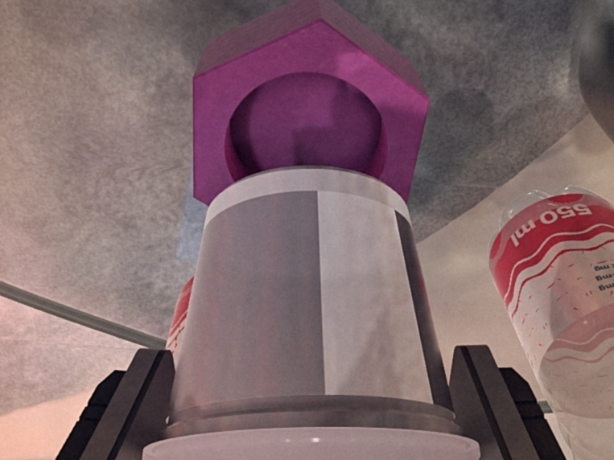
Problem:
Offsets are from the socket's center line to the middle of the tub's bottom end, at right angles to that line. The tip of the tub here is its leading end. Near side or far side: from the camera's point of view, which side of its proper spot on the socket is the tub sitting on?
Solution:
Near side
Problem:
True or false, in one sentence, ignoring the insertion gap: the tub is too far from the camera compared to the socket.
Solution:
False, it is not too far from the camera.
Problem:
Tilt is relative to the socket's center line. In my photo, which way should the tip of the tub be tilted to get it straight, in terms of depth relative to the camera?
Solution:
Away from the camera
